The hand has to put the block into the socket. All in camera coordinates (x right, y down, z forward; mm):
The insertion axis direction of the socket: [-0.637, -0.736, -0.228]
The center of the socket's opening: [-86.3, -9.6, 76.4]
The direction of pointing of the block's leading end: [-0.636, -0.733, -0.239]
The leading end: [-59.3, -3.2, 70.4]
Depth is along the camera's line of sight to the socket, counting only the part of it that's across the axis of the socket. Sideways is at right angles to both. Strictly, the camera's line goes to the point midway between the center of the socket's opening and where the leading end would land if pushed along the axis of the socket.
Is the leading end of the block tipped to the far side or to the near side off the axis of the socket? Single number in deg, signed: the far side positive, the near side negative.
0

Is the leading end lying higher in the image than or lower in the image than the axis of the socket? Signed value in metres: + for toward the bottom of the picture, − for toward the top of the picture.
-0.008

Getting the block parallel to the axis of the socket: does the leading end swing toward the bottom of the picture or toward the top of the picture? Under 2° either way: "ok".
ok

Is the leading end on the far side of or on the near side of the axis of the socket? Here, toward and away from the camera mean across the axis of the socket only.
near side
